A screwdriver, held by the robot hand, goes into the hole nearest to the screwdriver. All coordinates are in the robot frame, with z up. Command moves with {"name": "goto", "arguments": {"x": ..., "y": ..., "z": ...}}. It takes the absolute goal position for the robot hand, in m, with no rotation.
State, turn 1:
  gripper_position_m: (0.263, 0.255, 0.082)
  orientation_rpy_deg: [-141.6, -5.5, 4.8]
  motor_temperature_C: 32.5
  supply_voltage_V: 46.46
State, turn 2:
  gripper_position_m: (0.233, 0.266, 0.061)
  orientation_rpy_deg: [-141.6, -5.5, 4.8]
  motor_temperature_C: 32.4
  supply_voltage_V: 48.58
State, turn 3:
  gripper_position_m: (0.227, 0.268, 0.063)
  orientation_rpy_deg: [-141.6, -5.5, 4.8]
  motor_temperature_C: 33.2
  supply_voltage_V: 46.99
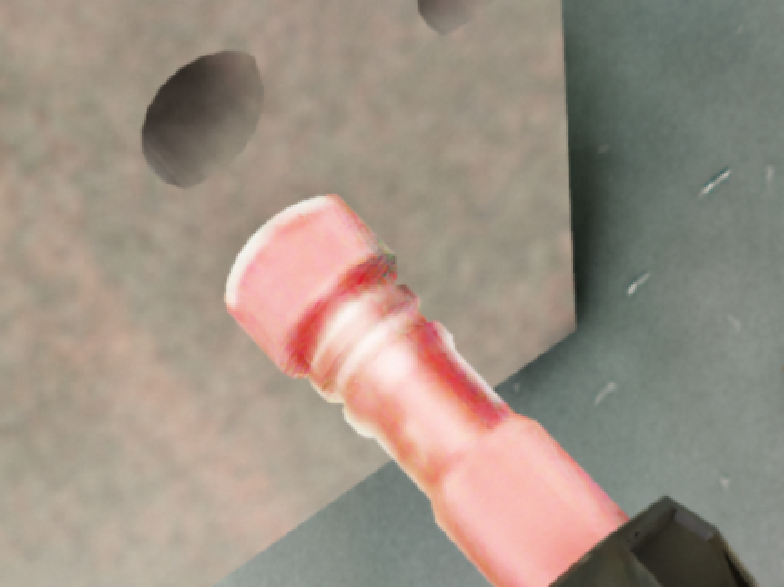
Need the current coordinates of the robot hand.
(0.227, 0.268, 0.063)
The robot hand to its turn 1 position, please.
{"name": "goto", "arguments": {"x": 0.263, "y": 0.255, "z": 0.082}}
